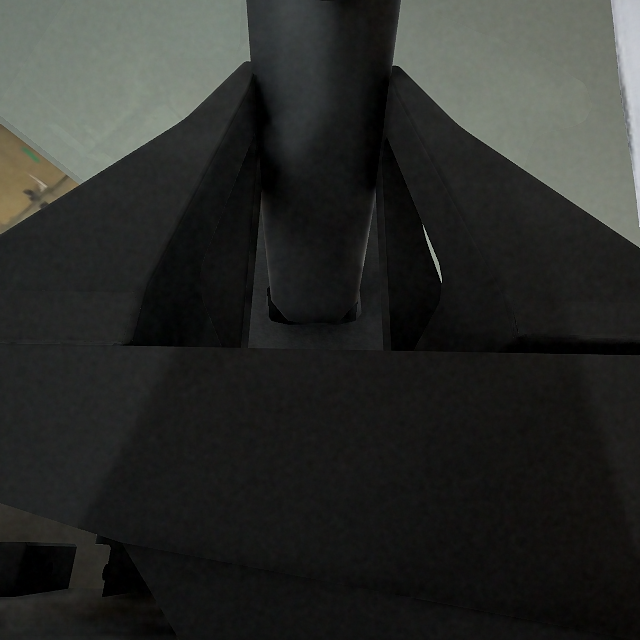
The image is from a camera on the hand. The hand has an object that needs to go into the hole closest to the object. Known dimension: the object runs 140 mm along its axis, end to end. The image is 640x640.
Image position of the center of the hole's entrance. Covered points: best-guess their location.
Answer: [313, 300]
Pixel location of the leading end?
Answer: [313, 310]
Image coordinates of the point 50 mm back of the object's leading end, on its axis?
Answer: [319, 157]
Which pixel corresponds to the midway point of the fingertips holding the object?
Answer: [321, 91]
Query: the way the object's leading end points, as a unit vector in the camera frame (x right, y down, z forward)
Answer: [-0.03, 0.68, 0.74]
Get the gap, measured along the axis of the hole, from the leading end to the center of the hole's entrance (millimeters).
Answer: 2 mm
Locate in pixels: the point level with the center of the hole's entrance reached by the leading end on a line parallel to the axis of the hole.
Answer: [313, 315]
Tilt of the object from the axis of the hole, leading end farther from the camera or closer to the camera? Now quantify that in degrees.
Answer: Closer, 3°
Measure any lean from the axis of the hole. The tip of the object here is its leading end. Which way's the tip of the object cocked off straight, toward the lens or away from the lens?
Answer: Toward
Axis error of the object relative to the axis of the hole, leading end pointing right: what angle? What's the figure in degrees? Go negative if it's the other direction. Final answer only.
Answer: -1
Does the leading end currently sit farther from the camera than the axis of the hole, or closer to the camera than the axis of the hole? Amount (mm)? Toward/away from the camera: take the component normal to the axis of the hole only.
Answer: Closer, 6 mm
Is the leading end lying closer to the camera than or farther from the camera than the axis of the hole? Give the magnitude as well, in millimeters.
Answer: Closer, 6 mm
